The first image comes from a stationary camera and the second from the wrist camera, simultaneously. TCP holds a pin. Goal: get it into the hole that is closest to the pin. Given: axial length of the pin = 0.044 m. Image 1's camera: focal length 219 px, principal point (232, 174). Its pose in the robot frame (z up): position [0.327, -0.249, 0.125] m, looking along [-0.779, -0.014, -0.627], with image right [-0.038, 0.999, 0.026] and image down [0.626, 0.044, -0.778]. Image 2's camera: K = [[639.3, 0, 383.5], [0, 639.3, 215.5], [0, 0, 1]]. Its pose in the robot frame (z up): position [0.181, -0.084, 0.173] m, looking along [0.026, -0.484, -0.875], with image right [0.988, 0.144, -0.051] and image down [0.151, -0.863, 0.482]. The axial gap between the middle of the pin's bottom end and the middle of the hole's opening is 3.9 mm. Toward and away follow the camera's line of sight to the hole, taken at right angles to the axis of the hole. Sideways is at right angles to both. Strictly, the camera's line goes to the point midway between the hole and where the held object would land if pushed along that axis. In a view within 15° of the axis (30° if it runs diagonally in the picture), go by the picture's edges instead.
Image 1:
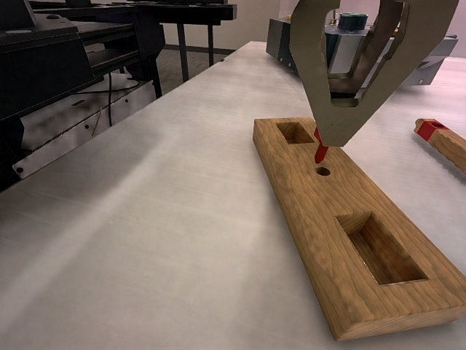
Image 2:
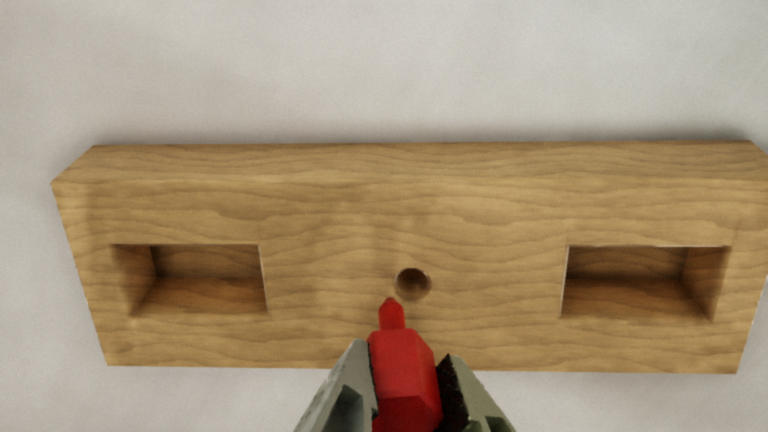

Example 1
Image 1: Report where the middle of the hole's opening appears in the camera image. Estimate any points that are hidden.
(322, 171)
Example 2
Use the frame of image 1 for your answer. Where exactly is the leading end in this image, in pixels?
(317, 162)
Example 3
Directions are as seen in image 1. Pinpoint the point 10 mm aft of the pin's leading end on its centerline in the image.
(321, 152)
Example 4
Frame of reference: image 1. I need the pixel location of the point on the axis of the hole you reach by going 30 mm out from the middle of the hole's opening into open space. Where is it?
(335, 135)
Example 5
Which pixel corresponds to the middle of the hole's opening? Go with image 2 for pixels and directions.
(411, 284)
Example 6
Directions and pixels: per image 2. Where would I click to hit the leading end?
(390, 301)
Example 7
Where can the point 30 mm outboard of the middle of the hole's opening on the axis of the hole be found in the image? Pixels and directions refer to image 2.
(410, 357)
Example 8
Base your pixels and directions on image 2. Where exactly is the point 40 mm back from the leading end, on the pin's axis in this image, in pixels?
(398, 409)
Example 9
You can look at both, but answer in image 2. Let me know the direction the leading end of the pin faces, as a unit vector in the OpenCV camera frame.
[-0.04, -0.47, 0.88]
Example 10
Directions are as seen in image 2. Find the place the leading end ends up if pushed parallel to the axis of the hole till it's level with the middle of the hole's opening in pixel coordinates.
(390, 293)
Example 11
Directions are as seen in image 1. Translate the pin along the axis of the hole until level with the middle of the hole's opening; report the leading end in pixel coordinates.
(315, 166)
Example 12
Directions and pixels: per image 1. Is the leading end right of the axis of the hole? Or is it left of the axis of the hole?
Left
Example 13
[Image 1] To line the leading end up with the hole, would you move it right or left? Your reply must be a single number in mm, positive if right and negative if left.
6
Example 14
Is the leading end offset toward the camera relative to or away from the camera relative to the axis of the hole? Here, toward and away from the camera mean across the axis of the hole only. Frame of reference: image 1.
Away
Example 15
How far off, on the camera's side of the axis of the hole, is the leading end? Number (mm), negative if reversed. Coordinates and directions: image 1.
-3
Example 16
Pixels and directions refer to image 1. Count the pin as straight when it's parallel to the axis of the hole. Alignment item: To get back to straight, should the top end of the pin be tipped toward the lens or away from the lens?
The top end should be tipped 4° away from the lens.
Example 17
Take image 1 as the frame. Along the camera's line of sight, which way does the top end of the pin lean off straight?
Toward the camera
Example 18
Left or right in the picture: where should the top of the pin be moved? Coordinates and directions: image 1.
Left
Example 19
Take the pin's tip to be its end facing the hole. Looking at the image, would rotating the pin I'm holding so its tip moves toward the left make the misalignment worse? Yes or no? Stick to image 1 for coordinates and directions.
Yes
